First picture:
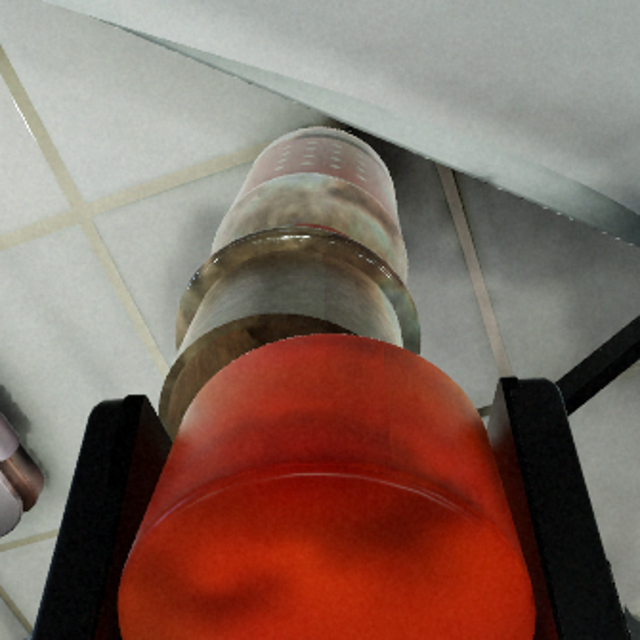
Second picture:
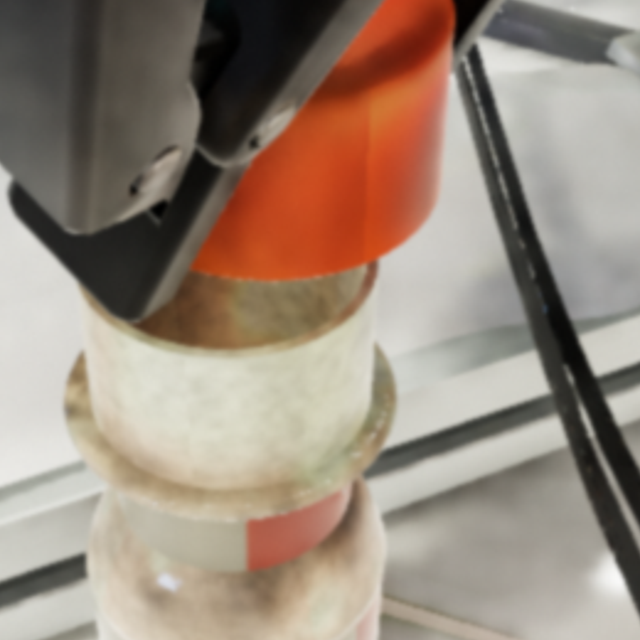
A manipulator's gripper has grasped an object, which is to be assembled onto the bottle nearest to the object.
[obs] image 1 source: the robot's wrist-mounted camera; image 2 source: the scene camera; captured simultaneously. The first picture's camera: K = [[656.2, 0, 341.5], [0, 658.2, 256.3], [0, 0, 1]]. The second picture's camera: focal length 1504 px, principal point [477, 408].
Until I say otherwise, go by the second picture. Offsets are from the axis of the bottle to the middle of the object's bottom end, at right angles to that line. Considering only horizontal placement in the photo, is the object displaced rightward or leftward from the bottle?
It's displaced rightward.
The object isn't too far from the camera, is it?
Yes, it is.
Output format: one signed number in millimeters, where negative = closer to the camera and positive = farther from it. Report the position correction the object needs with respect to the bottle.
-5
